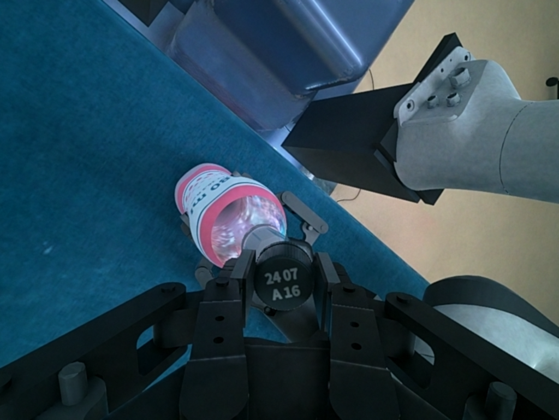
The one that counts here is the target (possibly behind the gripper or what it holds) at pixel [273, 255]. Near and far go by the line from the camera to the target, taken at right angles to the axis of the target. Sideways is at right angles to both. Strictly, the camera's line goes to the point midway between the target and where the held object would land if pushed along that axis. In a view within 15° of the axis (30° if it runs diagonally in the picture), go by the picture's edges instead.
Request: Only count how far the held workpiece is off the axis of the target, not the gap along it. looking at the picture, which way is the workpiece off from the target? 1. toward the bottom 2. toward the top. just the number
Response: 1

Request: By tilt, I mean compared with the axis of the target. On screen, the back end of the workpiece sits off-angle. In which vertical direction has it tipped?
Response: Down

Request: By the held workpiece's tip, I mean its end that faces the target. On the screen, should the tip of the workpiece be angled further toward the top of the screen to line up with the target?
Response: No

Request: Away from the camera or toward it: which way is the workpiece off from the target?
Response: away

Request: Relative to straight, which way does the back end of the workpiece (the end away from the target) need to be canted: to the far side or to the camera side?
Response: Far side
